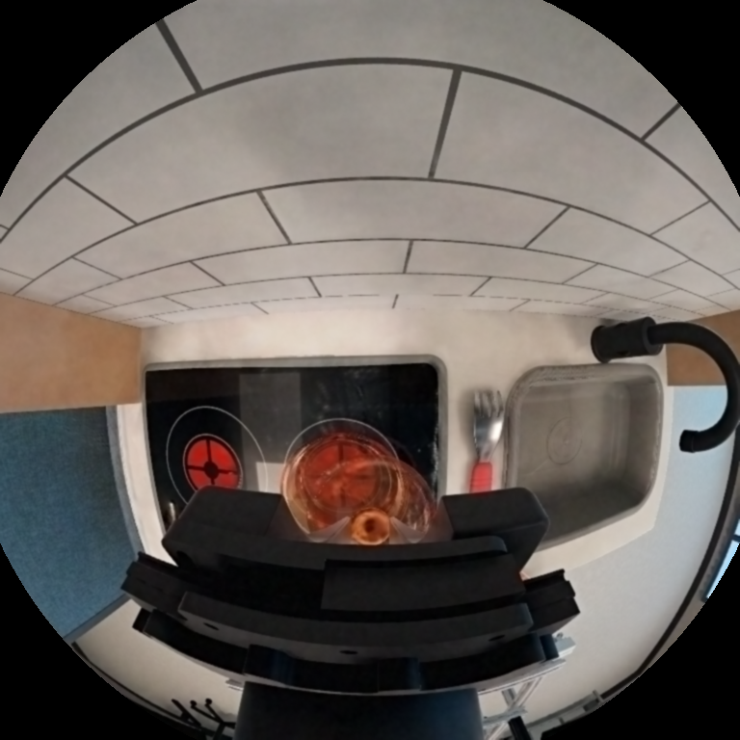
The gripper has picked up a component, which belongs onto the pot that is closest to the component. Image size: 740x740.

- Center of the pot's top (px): [343, 495]
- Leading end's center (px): [370, 516]
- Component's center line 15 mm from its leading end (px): [370, 523]
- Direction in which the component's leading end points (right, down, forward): [0.02, 0.24, 0.97]
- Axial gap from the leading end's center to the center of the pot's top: 1.2 cm
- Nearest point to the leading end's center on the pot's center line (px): [341, 502]
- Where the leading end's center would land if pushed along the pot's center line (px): [370, 508]
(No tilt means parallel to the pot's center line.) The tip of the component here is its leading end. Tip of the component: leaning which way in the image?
Right
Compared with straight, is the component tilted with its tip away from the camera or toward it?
It's tilted with its tip away from the camera.
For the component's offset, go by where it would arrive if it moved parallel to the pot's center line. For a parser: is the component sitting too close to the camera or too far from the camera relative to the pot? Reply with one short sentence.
It is too far from the camera.
